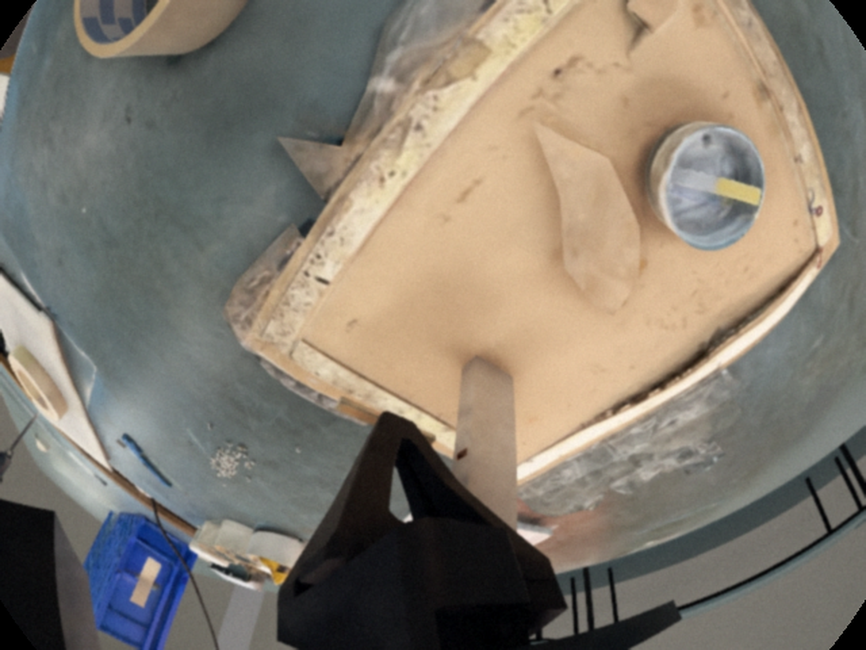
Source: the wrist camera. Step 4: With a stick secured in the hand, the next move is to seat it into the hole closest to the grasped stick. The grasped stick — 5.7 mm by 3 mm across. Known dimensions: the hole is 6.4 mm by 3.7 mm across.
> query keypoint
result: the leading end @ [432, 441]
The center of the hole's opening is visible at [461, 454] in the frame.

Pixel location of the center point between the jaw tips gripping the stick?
[396, 424]

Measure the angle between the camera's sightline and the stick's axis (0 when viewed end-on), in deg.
58

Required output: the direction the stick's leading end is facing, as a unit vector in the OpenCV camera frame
[0.79, 0.46, 0.40]

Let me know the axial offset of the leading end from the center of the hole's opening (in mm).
15.9

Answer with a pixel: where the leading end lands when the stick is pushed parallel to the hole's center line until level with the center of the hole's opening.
[462, 455]

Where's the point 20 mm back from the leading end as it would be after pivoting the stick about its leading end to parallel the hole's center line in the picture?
[391, 420]

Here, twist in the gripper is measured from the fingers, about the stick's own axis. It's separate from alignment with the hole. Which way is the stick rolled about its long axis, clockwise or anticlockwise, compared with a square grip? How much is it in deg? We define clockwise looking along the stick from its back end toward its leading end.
Hard to tell from this view: somewhere between 10° clockwise and 37° anticlockwise. I'd look again from closer, or from another side.

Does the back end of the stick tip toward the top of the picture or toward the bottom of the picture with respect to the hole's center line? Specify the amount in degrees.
4° down

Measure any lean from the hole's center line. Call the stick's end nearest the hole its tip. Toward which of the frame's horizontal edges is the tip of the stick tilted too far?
Toward the top edge

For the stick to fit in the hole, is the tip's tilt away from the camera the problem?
Yes

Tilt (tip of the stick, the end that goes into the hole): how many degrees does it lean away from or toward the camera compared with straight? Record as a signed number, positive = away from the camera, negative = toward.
7°

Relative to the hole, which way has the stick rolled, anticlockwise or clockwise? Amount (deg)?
Unclear from this view: somewhere between 18° clockwise and 29° anticlockwise. A closer look or another angle would help.
